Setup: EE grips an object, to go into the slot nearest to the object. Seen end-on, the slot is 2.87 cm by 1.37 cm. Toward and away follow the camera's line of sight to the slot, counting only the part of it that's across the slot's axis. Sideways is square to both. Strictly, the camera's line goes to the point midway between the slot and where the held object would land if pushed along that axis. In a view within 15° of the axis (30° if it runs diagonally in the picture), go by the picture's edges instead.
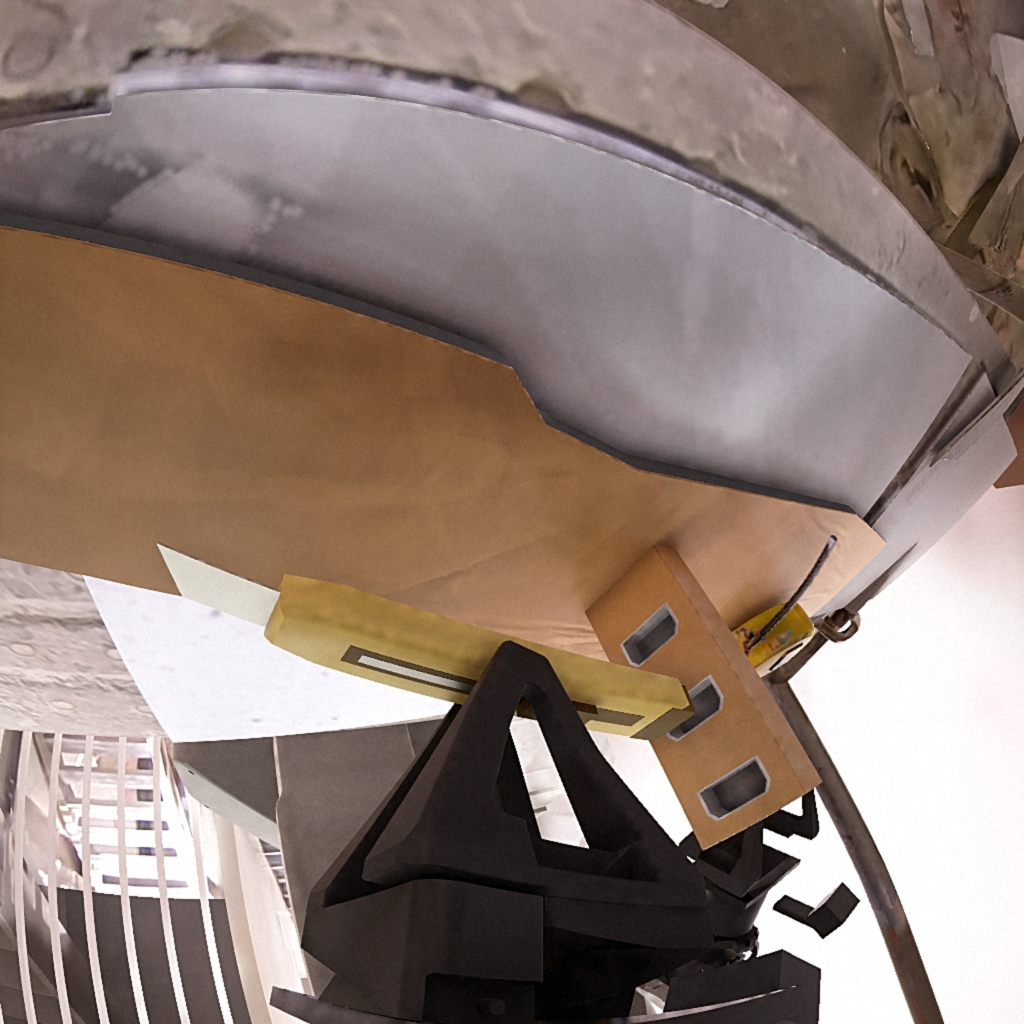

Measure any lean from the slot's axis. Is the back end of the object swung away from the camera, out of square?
Yes
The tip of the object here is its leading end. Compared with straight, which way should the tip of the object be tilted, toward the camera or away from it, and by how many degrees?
Away from the camera, 4°
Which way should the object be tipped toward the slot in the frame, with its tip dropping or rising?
rising
